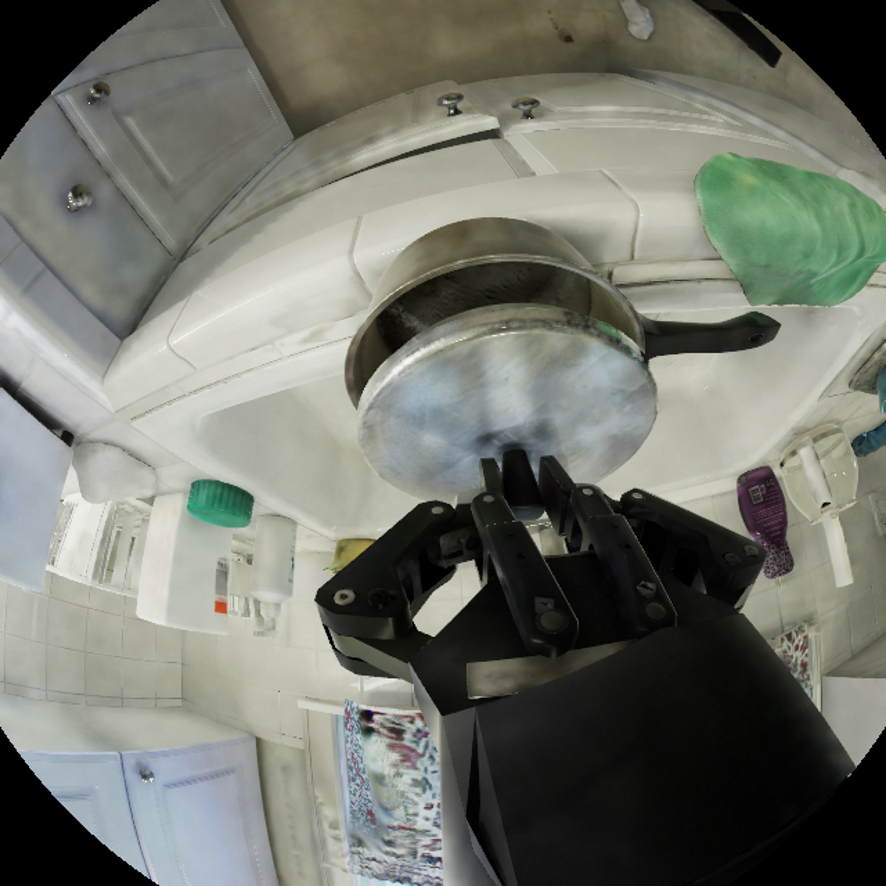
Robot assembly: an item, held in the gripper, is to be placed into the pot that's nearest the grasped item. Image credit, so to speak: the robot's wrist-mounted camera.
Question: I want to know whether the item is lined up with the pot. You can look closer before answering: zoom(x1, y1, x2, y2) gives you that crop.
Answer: zoom(210, 140, 680, 610)
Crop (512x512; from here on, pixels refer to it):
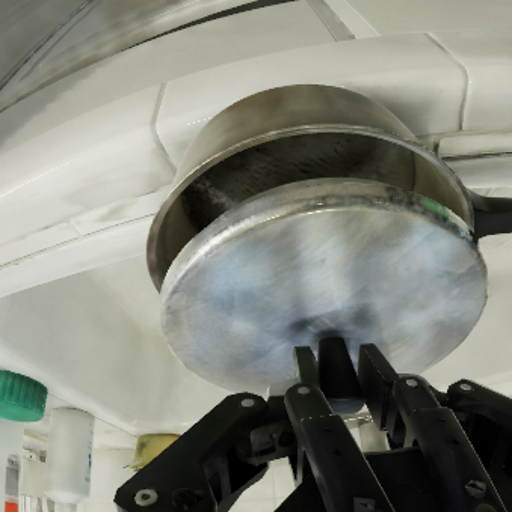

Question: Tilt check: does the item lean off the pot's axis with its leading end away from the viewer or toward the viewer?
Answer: away

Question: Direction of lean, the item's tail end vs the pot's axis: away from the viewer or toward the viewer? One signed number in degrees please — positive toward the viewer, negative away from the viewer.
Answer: 5

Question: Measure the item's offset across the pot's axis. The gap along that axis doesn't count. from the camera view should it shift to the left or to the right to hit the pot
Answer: to the left

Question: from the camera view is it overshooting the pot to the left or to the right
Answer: to the right

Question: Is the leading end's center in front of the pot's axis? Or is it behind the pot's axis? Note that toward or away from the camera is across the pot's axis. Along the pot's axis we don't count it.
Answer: behind

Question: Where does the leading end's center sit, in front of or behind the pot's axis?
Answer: behind

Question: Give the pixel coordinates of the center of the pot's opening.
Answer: (315, 268)

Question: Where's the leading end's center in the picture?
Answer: (323, 295)

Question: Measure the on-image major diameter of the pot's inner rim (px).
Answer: 319

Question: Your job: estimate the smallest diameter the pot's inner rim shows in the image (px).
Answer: 206

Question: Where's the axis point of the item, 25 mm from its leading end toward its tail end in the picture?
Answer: (330, 338)

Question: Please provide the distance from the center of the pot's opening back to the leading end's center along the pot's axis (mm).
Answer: 8.0

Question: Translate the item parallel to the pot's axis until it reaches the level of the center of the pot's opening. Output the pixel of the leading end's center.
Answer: (321, 282)

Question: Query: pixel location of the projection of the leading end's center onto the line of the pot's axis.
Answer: (317, 282)
